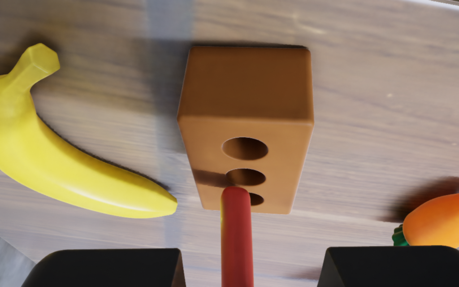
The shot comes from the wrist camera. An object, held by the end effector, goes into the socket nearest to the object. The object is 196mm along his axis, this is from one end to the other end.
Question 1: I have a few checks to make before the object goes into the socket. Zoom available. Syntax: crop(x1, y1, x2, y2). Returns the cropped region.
crop(160, 137, 310, 287)
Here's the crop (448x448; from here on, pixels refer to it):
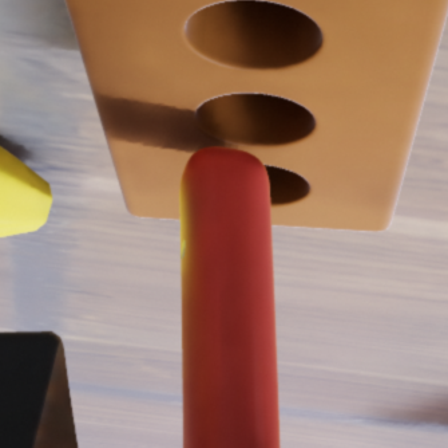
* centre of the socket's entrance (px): (254, 121)
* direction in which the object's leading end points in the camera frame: [0.06, -0.75, 0.66]
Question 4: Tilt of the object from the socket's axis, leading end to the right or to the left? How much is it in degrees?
left, 1 degree
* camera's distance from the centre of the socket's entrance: 18.4 cm
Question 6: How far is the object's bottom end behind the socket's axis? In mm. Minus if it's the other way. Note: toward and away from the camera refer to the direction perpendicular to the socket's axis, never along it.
6.9
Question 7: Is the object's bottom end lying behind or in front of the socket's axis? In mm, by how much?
behind, 6.9 mm
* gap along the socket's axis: 4.2 mm
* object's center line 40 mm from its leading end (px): (209, 386)
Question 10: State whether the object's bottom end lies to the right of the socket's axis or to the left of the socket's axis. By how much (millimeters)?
left, 4.8 mm
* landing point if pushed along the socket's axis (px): (225, 136)
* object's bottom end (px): (223, 158)
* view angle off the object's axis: 56 degrees
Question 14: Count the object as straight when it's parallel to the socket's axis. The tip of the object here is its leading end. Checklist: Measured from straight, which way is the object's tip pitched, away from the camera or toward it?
The tip is pitched 10° away from the camera.
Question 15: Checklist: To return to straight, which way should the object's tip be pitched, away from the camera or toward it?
The tip should be pitched 10° toward the camera.
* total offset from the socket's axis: 8.4 mm
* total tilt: 10 degrees
